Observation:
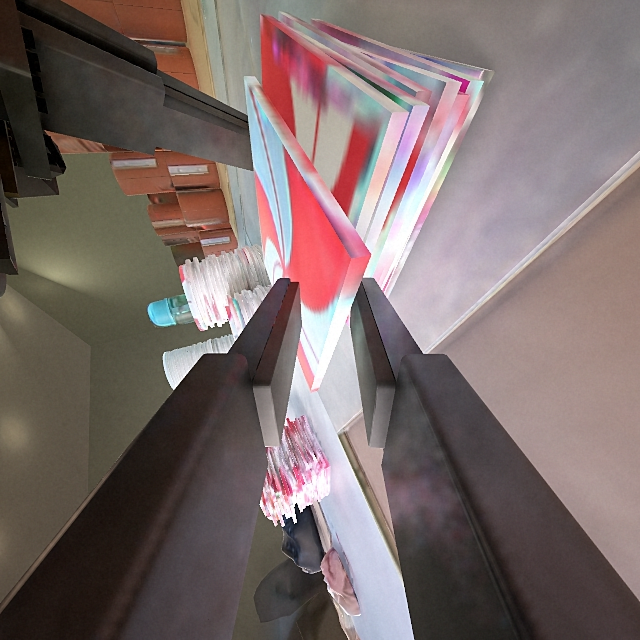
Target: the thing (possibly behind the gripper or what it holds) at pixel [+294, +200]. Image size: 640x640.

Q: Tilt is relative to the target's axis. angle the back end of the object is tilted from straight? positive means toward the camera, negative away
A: -4.1°
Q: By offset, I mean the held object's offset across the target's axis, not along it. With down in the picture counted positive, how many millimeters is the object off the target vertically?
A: 26.2 mm
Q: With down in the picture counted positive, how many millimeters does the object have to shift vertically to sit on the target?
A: -26.2 mm
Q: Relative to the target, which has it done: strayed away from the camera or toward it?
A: toward
